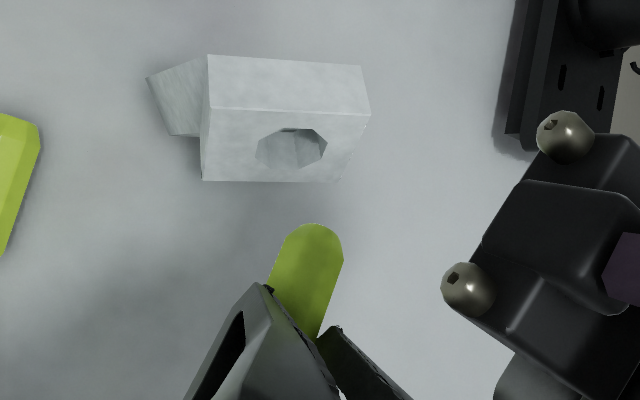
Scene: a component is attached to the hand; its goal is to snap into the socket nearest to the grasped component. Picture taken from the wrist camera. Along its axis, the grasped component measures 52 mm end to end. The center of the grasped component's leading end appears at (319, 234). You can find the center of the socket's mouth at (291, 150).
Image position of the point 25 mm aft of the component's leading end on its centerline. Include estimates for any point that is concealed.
(291, 306)
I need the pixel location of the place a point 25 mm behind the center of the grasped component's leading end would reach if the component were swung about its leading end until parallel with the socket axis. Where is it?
(331, 312)
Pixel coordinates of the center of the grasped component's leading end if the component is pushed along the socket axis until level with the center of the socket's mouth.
(307, 149)
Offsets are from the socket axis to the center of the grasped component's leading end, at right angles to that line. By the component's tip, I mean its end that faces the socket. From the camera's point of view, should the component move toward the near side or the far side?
Toward the near side.
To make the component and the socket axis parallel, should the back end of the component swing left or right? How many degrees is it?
Right, 26°
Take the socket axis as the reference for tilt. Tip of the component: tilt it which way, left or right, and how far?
26° to the left
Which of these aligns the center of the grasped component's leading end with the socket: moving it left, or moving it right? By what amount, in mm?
Left, 5.3 mm
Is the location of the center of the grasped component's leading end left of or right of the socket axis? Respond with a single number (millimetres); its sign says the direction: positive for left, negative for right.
-5.3
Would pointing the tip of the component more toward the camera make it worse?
No
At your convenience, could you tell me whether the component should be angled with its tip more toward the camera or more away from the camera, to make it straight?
Toward
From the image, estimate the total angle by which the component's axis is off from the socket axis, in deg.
27°
